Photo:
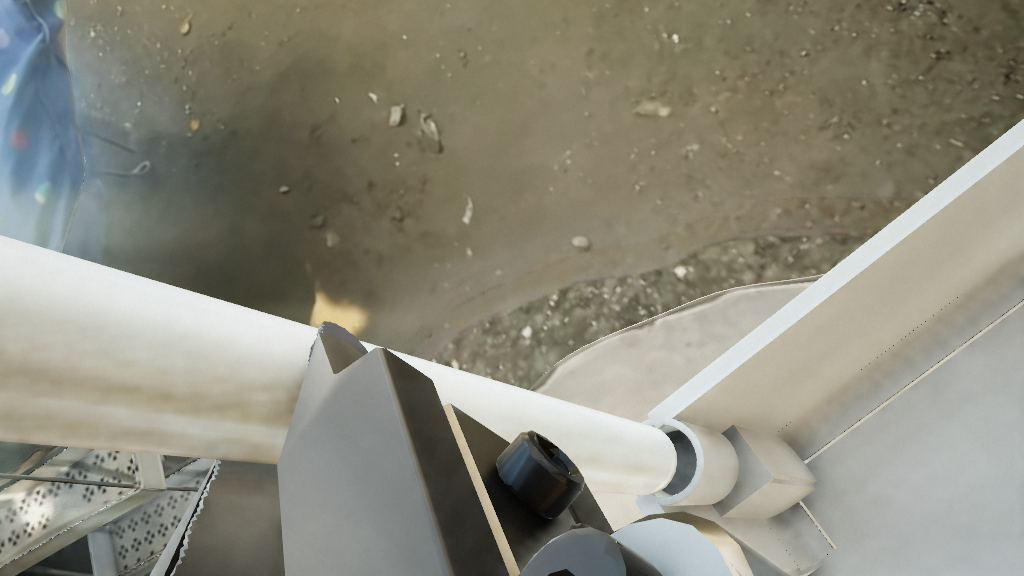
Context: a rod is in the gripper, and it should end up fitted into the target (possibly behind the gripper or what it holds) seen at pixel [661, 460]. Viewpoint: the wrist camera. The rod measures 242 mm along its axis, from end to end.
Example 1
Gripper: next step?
Move the rod 0.002 m nearer to the camera. Then push it straight in.
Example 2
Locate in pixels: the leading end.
[643, 460]
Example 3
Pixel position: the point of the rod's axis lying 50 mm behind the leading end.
[548, 442]
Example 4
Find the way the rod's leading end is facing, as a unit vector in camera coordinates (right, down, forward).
[0.43, 0.21, 0.88]
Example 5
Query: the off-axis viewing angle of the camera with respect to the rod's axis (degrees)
18 degrees
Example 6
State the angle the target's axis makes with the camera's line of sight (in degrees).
18 degrees
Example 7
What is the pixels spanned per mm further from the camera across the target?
4.6
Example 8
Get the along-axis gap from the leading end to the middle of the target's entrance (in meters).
0.005 m
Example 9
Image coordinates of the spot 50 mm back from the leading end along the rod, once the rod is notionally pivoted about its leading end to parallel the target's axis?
[545, 447]
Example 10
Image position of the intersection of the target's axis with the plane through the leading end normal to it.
[653, 459]
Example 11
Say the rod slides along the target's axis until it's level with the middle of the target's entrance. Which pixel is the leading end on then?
[651, 461]
